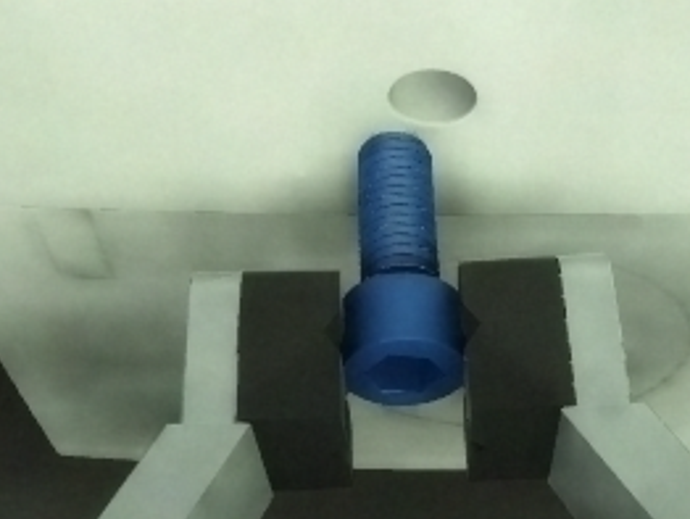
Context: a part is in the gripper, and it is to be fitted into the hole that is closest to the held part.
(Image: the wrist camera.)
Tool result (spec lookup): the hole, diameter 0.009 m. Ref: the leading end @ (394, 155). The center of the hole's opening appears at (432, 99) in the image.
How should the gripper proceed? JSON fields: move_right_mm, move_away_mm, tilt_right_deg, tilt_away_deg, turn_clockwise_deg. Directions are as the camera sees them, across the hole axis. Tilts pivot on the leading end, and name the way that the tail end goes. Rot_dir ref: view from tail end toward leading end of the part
{"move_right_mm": 3.9, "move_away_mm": -8.7, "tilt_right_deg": -4, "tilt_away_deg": 5, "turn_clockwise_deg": 0}
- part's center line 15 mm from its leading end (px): (401, 266)
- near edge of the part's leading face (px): (394, 130)
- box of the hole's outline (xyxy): [389, 72, 475, 125]
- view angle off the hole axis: 51.4°
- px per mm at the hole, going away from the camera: 5.9
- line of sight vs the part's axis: 49.2°
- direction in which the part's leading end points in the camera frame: [-0.07, -0.68, 0.73]
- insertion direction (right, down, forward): [0.00, -0.74, 0.67]
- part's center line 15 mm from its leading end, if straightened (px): (390, 272)
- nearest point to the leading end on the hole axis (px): (432, 107)
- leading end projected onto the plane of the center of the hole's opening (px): (394, 147)
